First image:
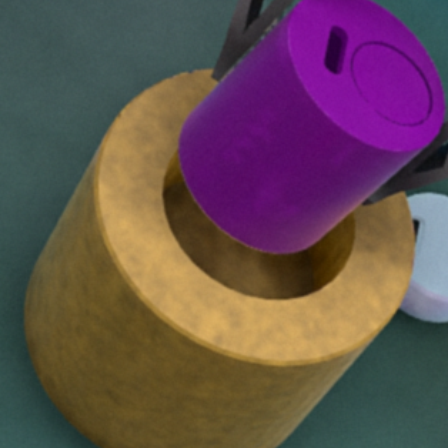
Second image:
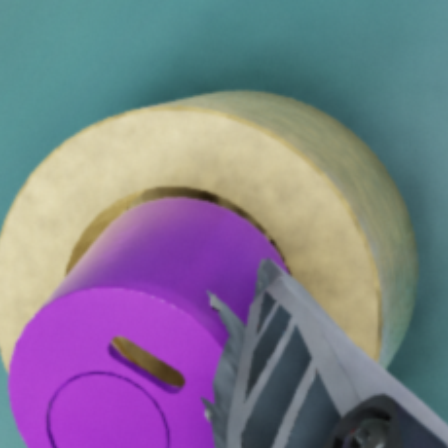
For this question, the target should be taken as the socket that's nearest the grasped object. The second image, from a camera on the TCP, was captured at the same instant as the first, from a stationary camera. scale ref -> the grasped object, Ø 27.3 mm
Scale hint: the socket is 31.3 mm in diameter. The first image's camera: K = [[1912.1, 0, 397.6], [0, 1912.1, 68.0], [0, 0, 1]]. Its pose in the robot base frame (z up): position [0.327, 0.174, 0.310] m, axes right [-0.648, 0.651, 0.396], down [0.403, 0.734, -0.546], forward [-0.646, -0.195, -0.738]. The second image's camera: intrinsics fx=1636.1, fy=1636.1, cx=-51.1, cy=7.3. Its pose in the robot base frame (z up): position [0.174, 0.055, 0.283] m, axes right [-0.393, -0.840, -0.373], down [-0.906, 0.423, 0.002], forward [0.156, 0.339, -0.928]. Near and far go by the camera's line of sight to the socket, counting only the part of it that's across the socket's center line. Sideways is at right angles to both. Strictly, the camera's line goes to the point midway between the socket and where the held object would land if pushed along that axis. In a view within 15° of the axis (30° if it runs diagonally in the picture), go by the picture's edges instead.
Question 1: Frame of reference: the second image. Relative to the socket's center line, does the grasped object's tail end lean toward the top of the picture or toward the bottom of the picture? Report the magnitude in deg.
13 degrees down
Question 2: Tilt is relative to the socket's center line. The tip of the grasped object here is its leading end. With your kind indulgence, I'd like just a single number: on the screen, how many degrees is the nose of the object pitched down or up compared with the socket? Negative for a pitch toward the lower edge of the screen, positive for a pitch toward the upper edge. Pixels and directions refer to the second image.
+13°
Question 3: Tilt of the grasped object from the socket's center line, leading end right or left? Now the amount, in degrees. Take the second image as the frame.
1 degree right
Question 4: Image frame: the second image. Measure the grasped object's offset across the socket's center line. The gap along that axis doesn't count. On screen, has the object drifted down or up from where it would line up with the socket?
Up
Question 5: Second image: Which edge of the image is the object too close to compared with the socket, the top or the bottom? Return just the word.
top
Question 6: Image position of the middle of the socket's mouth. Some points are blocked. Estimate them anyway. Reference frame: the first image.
(260, 208)
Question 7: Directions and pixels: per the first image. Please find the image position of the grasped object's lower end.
(255, 175)
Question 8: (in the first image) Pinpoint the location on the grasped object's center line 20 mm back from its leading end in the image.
(329, 105)
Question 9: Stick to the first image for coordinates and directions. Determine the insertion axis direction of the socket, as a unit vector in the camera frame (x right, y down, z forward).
[-0.40, 0.55, 0.74]
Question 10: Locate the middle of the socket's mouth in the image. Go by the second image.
(177, 306)
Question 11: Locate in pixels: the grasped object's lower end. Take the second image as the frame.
(188, 298)
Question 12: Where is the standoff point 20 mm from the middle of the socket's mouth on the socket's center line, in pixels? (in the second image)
(136, 334)
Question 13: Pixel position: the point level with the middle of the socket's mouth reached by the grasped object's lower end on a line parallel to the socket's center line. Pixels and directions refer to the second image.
(198, 291)
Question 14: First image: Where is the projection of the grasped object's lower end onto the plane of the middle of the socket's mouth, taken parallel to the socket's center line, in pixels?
(243, 193)
